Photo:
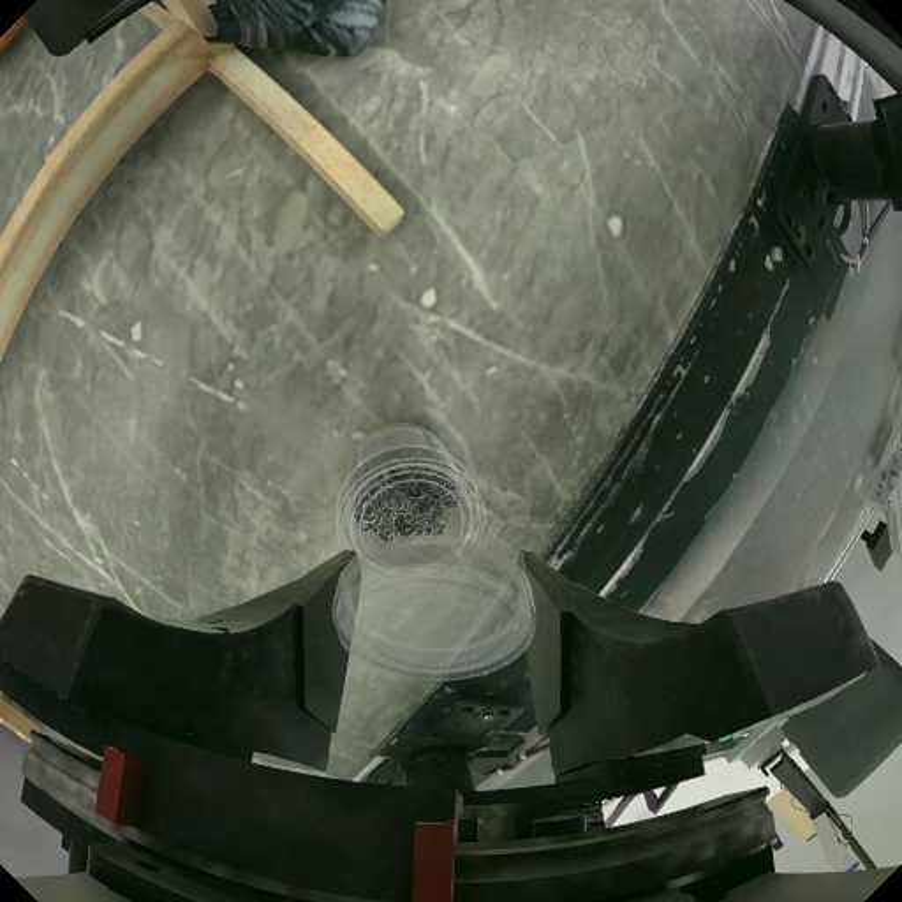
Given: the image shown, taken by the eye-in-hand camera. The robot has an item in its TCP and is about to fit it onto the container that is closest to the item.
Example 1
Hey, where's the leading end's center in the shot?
[434, 603]
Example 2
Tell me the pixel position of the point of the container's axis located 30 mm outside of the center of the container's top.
[425, 575]
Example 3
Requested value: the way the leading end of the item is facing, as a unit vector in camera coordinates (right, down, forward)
[0.01, -0.52, 0.85]
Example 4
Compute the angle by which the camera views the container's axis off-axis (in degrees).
33
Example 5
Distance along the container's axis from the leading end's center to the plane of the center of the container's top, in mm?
44.0 mm
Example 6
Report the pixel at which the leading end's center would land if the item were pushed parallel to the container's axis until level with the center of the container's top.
[414, 528]
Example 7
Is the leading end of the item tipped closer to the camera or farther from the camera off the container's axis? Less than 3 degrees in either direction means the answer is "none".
closer
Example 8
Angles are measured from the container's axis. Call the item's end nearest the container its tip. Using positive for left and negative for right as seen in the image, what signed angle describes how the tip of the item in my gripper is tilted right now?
-14°
